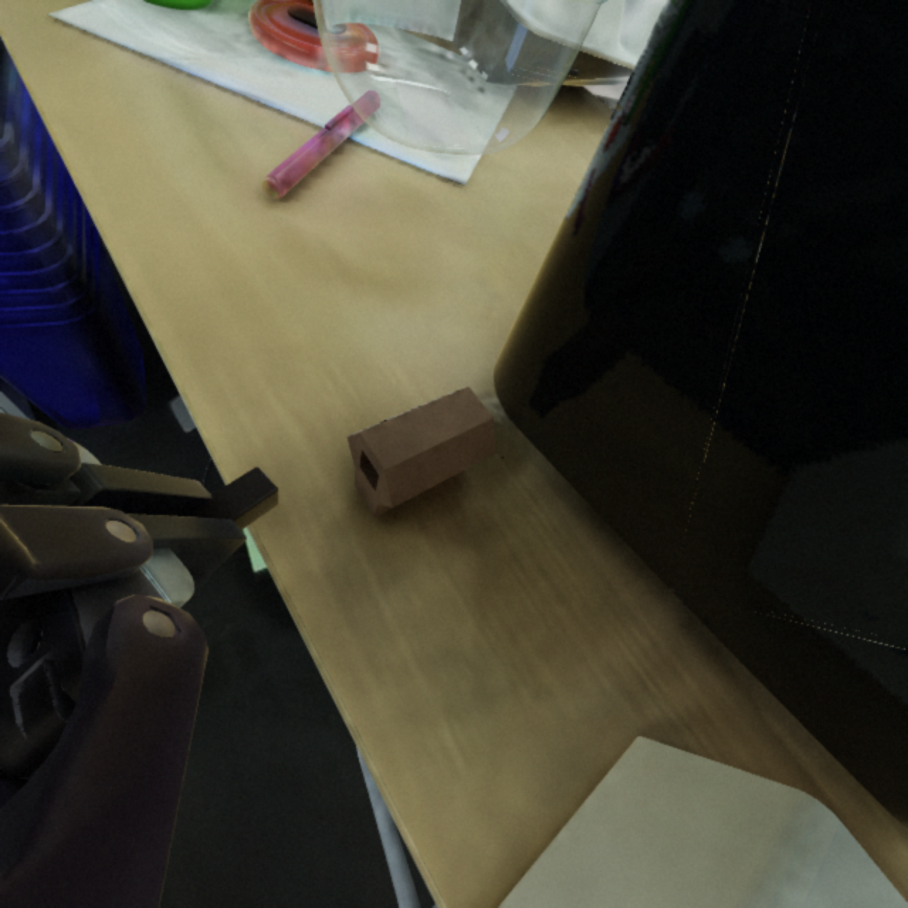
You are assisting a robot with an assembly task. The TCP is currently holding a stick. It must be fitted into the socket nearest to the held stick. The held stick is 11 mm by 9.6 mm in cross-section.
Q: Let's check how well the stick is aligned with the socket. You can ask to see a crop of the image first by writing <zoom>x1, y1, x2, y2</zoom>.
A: <zoom>160, 340, 400, 580</zoom>
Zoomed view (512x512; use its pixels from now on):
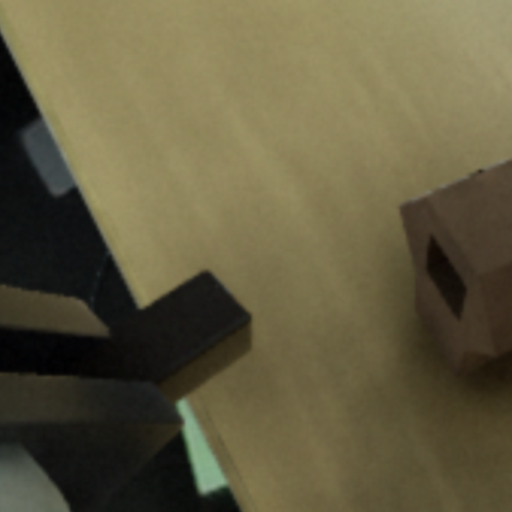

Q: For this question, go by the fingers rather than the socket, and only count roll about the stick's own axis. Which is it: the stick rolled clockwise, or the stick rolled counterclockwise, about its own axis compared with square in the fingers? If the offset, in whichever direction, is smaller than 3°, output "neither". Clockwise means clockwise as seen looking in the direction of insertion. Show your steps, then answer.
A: Across its leading end, its midline runs from [209, 283] to [256, 333]
Square in the fingers, that would run from [209, 283] to [256, 333]
So it's rolled about 0°
Final answer: neither

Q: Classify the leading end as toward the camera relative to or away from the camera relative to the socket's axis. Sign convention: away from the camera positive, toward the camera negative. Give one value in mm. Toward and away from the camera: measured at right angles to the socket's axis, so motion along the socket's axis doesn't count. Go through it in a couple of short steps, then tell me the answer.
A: Leading end at [232, 308], socket at [445, 278]
Gap along the axis ≈ 29.6 mm
Pushed straight in, it lands at [428, 223]
Its miss has a component of 7.9 px toward the camera
Scale that way ≈ 1.98 px/mm
Offset = 7.9 / 1.98 = 4.0 mm
Final answer: -4.0

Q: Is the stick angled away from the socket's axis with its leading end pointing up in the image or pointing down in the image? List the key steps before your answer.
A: Leading end at [232, 308]
10 mm back along its center line: [164, 353]
If it were straight, that would be at [156, 341]
The difference has a component of 14.5 px down in the image
At about 7.8 px/mm, that's 14.5 / 7.8 = 1.9 mm
Its rear end leans asin(1.9 / 10) = 11° that way, so its leading end points up in the image
Final answer: Up

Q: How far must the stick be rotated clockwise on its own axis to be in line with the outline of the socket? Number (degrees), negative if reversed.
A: -3

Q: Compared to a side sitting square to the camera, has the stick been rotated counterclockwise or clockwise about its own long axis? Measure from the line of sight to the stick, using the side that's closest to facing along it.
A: Counterclockwise

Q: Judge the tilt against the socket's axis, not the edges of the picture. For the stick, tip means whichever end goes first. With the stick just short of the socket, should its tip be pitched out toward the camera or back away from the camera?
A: Out toward the camera

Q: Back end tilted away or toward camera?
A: toward

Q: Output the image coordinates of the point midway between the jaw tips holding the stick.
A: [75, 416]

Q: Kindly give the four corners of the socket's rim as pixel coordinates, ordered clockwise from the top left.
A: [430, 230], [467, 287], [459, 323], [425, 270]

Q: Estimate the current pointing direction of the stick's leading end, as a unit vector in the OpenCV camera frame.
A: [0.63, -0.54, 0.56]

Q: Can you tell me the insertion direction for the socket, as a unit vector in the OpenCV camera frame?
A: [0.79, -0.40, 0.47]
